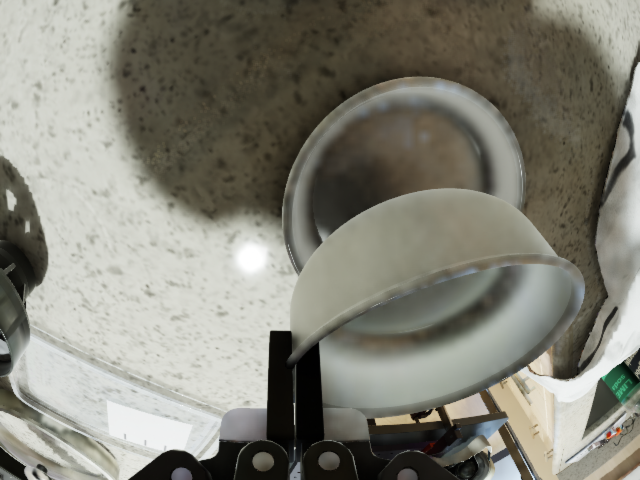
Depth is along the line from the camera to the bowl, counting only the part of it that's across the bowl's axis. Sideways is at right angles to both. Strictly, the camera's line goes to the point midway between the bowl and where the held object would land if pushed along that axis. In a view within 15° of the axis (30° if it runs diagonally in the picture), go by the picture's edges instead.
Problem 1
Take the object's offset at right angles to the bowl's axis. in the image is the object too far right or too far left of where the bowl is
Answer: too far left
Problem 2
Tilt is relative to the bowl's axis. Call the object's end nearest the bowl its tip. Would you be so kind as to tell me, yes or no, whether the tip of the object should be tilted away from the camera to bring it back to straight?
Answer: Yes
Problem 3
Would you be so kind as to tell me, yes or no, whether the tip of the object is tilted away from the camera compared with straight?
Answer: No
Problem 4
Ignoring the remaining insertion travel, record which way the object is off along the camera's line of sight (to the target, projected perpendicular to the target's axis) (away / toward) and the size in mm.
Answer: Away, 1.4 mm
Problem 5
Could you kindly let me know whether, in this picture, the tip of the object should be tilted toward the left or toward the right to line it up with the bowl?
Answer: The tip should be tilted toward the left.
